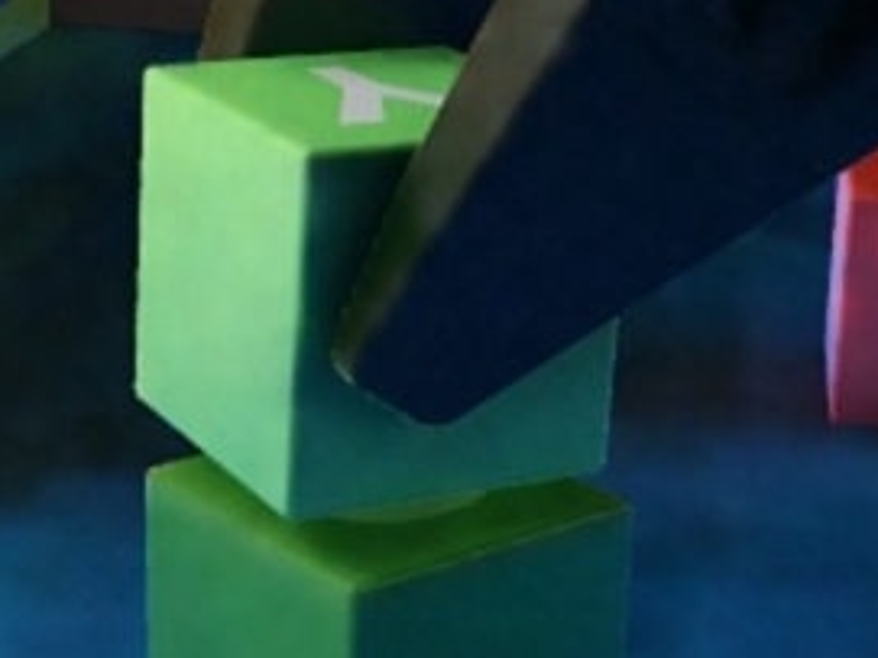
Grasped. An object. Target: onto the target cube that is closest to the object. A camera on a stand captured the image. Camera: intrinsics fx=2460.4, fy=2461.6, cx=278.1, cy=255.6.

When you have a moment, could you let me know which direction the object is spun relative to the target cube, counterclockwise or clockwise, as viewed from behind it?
Clockwise
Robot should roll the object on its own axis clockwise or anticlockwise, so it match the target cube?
anticlockwise
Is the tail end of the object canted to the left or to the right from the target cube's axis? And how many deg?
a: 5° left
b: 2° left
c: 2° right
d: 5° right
c
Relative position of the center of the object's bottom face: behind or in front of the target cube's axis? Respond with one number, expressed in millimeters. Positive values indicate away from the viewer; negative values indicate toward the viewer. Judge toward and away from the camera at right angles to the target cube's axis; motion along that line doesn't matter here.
+2.4
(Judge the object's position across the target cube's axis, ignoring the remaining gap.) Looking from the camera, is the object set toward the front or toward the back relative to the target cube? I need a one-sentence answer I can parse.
It is set toward the back.
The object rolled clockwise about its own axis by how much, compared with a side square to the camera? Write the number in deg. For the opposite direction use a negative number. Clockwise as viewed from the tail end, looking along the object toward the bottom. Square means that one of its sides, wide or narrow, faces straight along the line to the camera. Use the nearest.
-30
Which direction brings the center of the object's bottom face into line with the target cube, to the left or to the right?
right
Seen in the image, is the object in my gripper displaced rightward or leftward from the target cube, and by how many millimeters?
Leftward, 2.1 mm
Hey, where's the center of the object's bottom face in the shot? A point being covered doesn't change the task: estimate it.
(363, 434)
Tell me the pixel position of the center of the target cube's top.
(387, 483)
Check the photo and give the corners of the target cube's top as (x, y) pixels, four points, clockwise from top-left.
(141, 465), (415, 395), (640, 501), (352, 589)
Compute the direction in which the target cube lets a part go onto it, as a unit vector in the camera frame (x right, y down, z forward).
[-0.01, 0.95, 0.30]
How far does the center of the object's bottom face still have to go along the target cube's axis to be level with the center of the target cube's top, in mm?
3.4 mm
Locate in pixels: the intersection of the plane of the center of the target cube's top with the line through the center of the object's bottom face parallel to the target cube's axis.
(362, 471)
